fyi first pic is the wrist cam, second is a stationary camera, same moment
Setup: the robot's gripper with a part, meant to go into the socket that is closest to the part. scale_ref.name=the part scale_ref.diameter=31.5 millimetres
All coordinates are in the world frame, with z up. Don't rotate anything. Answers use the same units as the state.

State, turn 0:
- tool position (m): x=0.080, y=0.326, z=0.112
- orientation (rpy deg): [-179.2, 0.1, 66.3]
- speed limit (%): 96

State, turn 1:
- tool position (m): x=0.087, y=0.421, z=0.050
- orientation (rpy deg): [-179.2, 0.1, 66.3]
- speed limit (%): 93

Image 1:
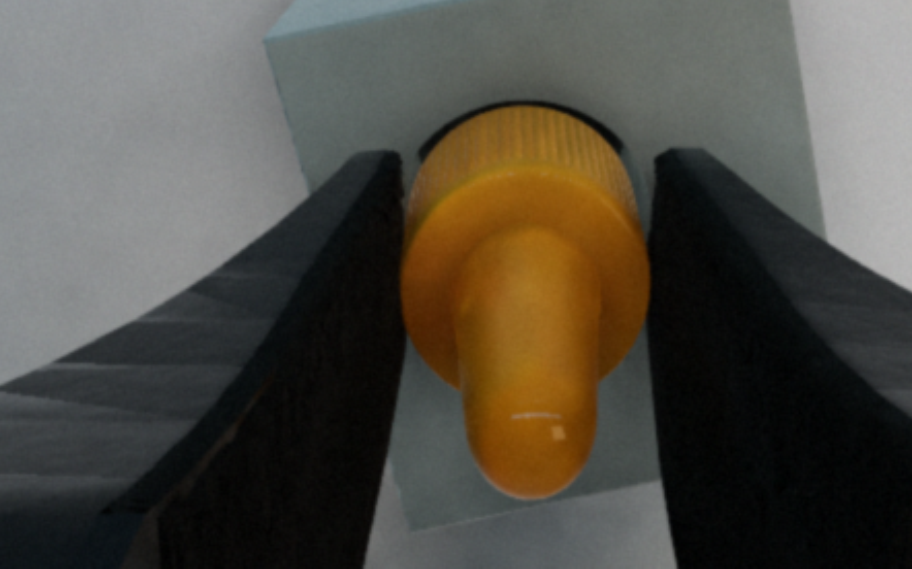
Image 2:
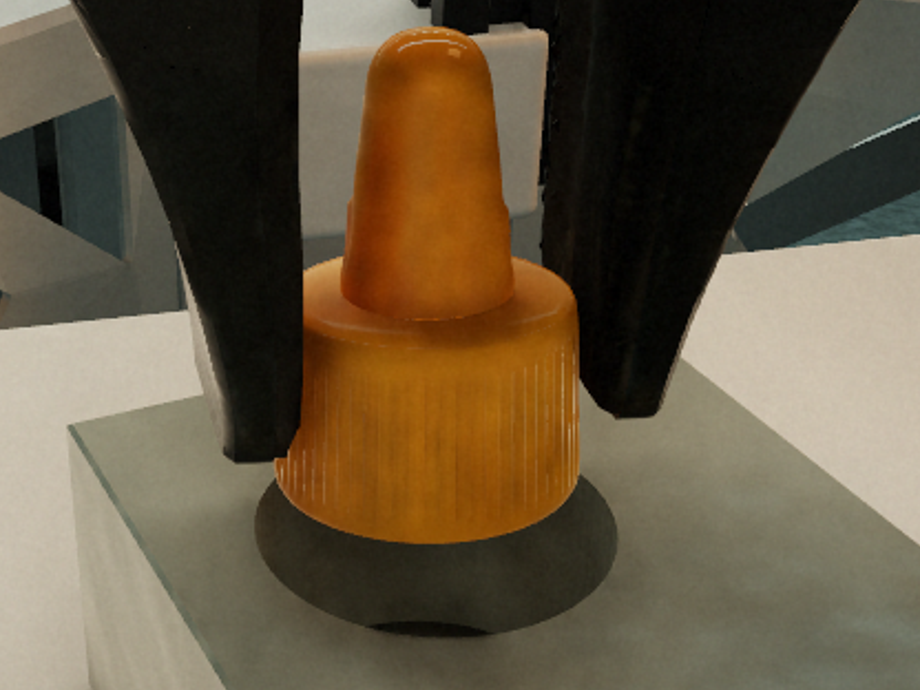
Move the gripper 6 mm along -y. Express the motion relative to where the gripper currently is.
x=0.000, y=-0.006, z=0.000

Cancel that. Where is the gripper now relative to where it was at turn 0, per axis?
x=0.007, y=0.095, z=-0.062

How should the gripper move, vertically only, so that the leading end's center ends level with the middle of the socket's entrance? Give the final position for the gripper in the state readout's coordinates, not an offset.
x=0.087, y=0.421, z=0.046
